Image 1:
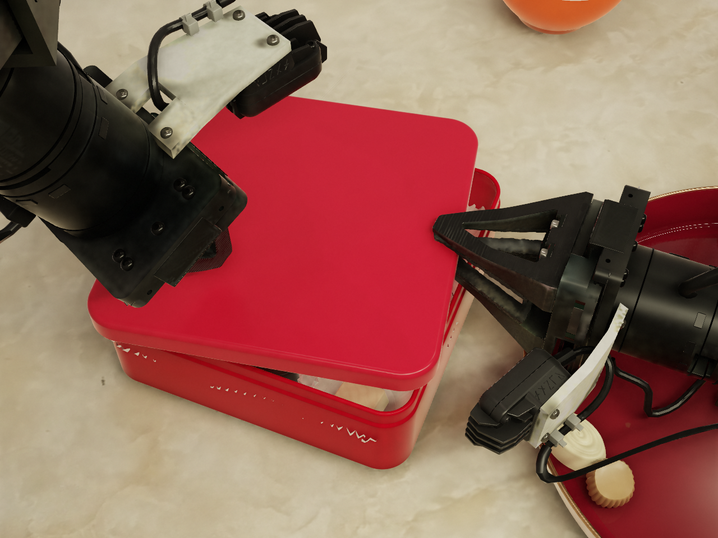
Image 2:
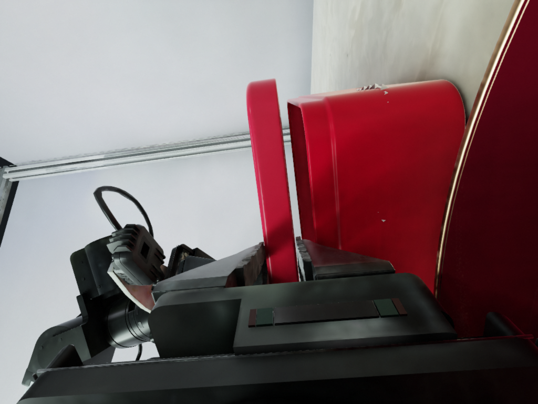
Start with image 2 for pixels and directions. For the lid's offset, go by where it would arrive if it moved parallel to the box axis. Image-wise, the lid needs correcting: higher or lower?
Lower
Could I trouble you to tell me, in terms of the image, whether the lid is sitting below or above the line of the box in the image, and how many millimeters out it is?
Above, 1.7 mm
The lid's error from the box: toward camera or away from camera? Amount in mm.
Away from camera, 7.8 mm.
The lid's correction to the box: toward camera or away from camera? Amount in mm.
Toward camera, 7.8 mm.
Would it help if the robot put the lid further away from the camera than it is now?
No
